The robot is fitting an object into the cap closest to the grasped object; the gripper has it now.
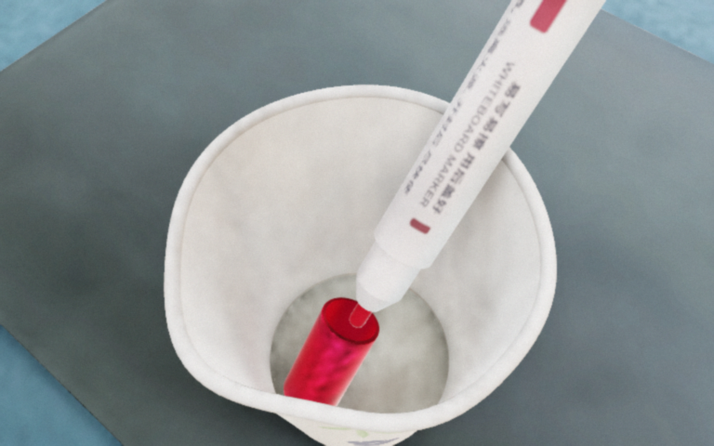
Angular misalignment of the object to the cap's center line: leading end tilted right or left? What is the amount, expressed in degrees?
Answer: 3 degrees left
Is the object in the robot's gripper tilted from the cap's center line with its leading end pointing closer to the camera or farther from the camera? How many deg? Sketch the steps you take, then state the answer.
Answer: If it were straight, the object would be seen about 49° from end-on
It's seen about 56° from end-on
Its tail end leans 56 - 49 = 7° farther from the camera, so its leading end points closer to the camera
Answer: 7 degrees closer
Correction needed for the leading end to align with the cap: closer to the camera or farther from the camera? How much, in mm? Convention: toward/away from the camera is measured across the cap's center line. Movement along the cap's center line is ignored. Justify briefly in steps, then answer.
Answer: Leading end at (354, 324), cap at (351, 319)
Gap along the axis ≈ 4.3 mm
Pushed straight in, it lands at (347, 336)
Its miss has a component of 16.2 px closer to the camera
Scale that way ≈ 2.72 px/mm
Offset = 16.2 / 2.72 = 6.0 mm
Answer: 6.0 mm farther
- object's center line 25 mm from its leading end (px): (405, 244)
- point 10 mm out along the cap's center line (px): (366, 291)
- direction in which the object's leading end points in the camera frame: [-0.45, 0.78, 0.44]
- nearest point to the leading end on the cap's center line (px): (357, 307)
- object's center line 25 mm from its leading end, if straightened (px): (397, 247)
